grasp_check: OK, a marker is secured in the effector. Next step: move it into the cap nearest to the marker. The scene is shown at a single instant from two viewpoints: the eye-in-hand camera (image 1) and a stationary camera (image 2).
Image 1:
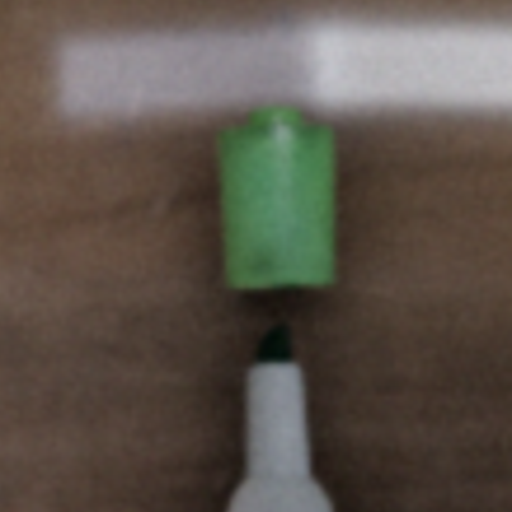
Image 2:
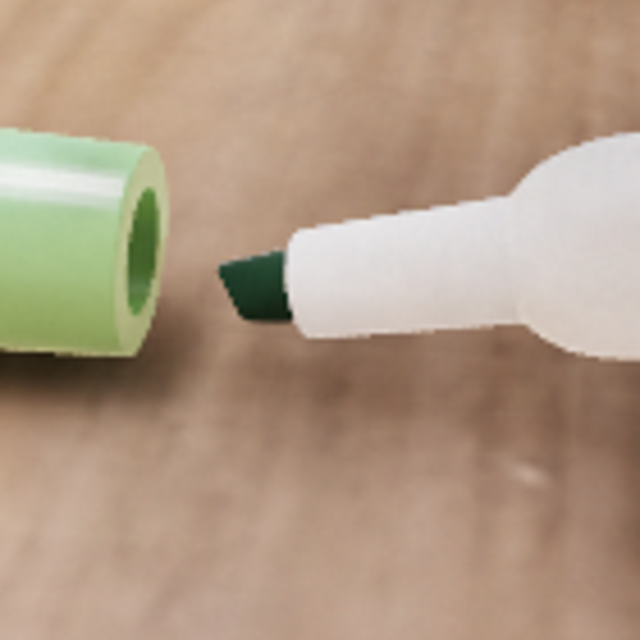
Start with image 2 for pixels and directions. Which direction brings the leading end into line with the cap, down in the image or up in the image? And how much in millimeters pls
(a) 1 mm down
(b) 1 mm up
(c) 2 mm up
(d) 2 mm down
c
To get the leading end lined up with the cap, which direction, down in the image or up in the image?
Up
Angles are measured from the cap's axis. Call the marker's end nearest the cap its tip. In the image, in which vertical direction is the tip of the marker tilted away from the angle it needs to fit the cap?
Down
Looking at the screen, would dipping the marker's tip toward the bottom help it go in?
No
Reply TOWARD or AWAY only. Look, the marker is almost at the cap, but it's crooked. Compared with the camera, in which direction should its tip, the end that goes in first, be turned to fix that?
TOWARD
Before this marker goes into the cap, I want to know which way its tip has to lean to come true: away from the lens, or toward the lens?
Toward the lens
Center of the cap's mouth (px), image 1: (281, 286)
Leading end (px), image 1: (278, 324)
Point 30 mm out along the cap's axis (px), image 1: (288, 487)
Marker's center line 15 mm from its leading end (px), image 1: (281, 423)
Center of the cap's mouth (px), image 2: (142, 251)
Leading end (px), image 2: (215, 283)
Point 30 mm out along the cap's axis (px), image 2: (544, 288)
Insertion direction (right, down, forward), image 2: [-1.00, -0.09, 0.03]
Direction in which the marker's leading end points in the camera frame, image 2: [-0.98, 0.13, 0.14]
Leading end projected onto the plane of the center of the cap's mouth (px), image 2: (141, 277)
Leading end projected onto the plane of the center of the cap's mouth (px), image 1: (276, 286)
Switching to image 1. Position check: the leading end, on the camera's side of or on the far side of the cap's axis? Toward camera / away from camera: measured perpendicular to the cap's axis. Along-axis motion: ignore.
Far side
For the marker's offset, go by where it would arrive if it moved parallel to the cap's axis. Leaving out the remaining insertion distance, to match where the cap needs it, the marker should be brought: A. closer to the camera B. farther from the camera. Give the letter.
A
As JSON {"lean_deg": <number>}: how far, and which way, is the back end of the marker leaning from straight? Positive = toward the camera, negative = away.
{"lean_deg": 13.9}
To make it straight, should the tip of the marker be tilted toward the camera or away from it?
The tip should be tilted 13.9° toward the camera.
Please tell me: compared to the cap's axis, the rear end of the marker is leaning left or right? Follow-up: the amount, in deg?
0.1° right
